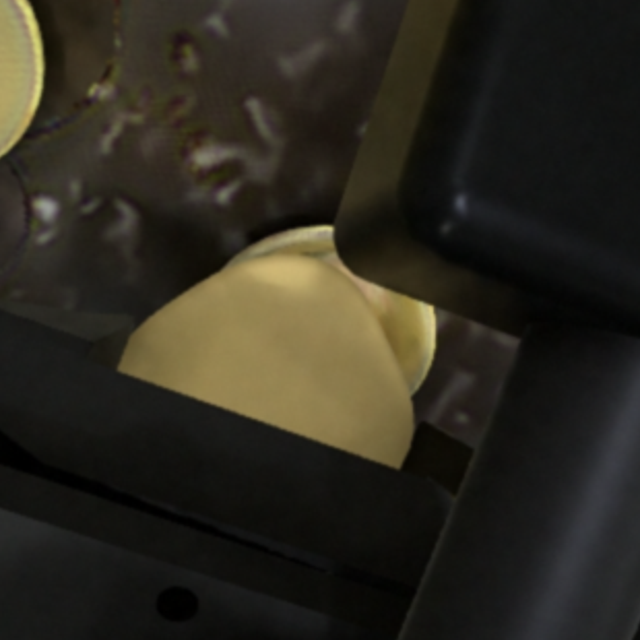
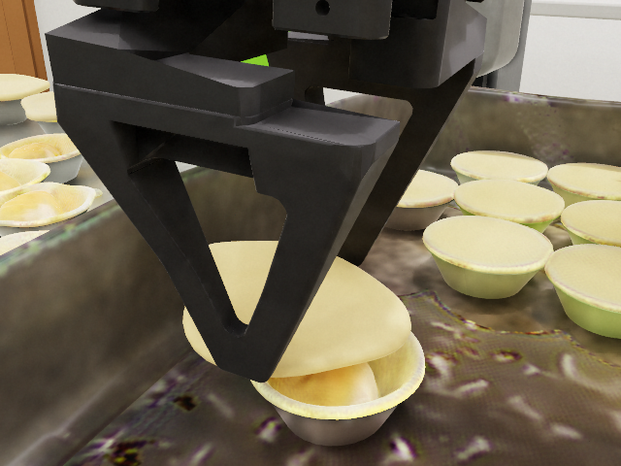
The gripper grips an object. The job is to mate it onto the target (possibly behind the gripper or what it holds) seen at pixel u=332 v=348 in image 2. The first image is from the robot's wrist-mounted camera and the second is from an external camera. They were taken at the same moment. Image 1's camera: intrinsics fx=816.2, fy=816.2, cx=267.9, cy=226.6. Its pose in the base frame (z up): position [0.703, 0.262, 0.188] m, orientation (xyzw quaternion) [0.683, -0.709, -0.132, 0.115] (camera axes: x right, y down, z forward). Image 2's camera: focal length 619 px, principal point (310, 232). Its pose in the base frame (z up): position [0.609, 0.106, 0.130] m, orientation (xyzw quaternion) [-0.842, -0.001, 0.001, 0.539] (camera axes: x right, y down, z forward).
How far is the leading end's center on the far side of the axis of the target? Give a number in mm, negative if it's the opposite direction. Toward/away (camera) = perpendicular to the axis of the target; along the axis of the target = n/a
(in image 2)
11.3
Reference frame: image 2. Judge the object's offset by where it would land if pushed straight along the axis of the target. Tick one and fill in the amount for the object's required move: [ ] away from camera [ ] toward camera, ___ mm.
Toward camera, 11.3 mm
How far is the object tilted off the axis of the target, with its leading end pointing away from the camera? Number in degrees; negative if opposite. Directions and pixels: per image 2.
1
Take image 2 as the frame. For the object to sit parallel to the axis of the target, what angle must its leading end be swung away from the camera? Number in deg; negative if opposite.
-1
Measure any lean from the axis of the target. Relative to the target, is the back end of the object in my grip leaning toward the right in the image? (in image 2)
Yes
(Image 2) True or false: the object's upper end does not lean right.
false
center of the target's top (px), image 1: (316, 341)
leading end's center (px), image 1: (268, 397)
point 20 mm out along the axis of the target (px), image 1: (320, 388)
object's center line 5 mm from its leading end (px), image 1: (268, 408)
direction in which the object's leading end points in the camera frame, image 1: [0.01, -0.29, 0.96]
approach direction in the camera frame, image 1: [0.02, -0.34, 0.94]
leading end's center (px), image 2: (295, 313)
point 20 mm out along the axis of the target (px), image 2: (333, 288)
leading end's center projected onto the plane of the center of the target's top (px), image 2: (295, 326)
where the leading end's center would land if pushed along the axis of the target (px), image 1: (268, 385)
